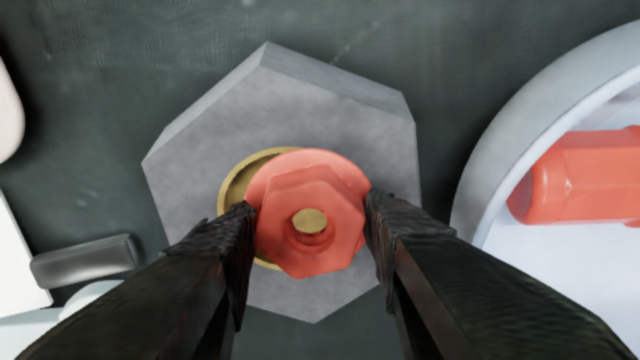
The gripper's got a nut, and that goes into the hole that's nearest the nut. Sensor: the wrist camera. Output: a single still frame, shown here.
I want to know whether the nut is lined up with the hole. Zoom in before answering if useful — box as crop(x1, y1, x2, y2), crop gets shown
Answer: crop(150, 0, 470, 320)
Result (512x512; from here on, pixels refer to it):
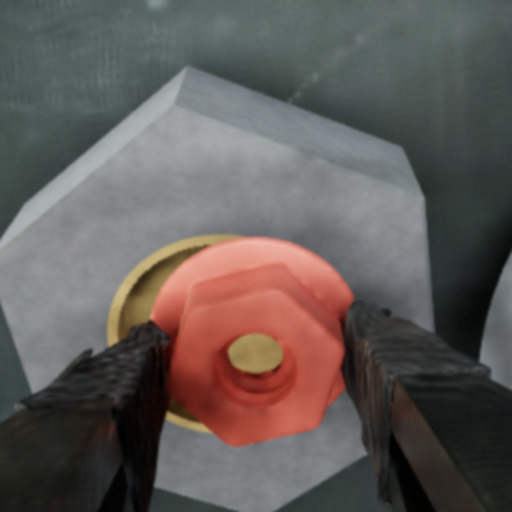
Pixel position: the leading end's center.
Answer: [255, 335]
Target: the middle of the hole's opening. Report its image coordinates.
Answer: [224, 340]
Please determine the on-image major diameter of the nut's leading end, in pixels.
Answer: 212 px
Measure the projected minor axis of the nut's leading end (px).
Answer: 192 px
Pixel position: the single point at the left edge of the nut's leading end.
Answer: [149, 329]
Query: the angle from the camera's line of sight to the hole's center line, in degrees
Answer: 32°
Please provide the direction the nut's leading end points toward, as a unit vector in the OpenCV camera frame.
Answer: [-0.01, -0.36, 0.93]
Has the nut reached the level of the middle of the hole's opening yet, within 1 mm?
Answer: no
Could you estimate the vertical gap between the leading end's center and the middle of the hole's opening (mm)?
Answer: 11 mm
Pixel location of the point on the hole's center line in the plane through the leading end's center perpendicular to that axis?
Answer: [221, 374]
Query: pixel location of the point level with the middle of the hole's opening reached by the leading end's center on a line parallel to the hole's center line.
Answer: [256, 303]
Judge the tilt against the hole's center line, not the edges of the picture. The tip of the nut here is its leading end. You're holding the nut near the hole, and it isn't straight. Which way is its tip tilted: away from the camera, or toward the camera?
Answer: away
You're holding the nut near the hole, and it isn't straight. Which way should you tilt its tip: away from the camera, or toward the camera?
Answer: toward
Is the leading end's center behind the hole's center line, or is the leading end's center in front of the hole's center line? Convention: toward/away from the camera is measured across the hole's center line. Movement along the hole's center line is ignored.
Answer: in front
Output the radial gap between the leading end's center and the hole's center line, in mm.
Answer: 10 mm
